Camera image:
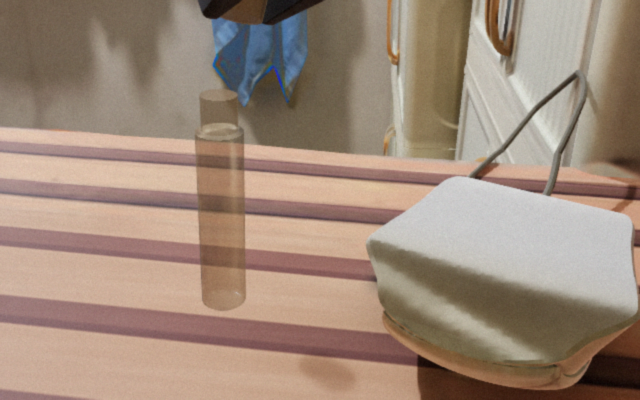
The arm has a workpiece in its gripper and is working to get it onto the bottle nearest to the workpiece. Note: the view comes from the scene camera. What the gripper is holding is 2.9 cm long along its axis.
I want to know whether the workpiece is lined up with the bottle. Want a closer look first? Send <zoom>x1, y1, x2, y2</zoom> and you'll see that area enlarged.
<zoom>170, 0, 330, 160</zoom>
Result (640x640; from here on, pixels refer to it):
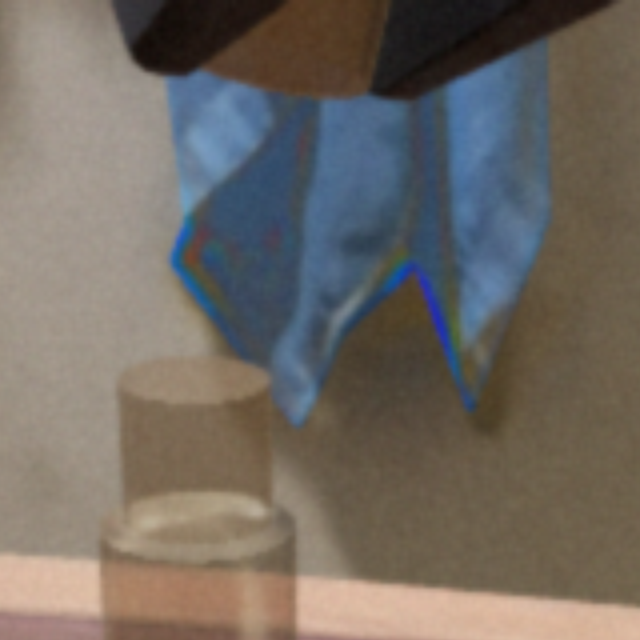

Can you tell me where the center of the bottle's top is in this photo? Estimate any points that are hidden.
(194, 379)

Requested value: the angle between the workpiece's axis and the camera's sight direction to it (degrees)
76

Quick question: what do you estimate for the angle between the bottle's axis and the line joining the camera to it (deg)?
72

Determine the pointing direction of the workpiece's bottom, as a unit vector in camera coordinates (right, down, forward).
[-0.26, 0.86, 0.44]

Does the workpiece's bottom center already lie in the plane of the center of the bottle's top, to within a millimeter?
no

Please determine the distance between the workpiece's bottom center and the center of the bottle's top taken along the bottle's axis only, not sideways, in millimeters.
23.6

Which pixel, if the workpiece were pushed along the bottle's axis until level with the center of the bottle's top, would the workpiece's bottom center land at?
(268, 417)

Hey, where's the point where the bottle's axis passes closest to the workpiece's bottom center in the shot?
(182, 33)

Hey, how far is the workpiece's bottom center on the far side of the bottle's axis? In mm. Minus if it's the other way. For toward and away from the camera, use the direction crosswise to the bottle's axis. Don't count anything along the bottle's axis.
-8.3

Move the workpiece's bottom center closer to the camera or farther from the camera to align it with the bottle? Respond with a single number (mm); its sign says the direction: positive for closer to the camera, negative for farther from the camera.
-8.3

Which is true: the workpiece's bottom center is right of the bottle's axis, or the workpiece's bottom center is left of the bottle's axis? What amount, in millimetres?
5.0 mm right

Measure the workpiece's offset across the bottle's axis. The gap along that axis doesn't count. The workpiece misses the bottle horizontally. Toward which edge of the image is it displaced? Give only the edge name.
right

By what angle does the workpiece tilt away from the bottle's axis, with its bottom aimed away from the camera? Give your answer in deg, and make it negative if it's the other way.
2

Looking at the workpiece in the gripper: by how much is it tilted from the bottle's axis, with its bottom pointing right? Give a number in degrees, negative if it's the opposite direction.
-13

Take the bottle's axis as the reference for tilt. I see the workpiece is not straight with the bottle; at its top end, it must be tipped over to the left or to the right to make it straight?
It must be tipped to the left.
